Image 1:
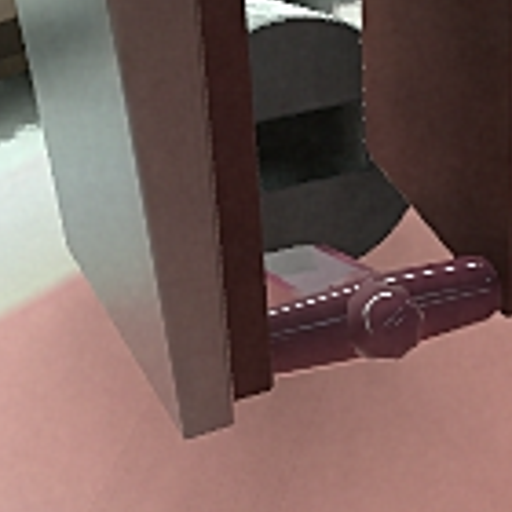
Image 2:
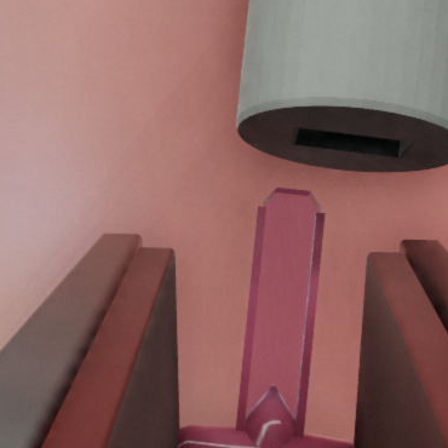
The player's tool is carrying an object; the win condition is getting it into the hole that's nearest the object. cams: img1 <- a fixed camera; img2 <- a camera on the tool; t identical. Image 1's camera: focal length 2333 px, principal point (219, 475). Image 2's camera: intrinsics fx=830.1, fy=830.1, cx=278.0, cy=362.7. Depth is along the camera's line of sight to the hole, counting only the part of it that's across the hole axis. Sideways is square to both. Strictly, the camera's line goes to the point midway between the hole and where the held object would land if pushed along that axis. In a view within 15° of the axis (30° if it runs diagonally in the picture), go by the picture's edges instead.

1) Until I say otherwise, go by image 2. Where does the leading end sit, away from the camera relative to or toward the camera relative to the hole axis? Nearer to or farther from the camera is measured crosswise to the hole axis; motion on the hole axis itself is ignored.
away
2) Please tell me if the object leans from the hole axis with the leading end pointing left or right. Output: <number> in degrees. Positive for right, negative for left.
-1
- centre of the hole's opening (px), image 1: (303, 147)
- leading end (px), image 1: (279, 264)
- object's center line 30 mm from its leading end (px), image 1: (391, 327)
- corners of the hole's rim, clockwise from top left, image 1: (238, 126), (356, 101), (367, 168), (250, 194)
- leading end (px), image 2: (293, 191)
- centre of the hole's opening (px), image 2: (350, 143)
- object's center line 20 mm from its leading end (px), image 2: (272, 398)
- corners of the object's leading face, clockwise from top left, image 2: (264, 186), (322, 192), (320, 197), (263, 191)
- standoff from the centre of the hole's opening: 3.2 mm
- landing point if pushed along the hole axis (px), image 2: (296, 159)
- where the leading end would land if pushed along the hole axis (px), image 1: (269, 257)
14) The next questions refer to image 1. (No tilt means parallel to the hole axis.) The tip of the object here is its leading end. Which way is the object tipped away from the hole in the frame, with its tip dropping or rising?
dropping
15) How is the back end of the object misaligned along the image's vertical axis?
Tilted up
